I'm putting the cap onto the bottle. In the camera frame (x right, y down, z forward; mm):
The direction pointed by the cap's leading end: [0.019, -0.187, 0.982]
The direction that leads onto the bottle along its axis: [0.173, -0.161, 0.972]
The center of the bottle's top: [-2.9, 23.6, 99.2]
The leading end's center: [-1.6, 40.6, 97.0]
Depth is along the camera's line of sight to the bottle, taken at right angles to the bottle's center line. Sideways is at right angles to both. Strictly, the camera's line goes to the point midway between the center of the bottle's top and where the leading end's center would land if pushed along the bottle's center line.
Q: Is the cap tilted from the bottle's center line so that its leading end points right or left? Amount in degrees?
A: Left, 8.8 degrees
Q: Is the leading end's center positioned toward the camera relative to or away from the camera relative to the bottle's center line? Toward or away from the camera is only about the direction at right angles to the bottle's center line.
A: Away
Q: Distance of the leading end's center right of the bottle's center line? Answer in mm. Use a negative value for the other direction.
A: 7.8
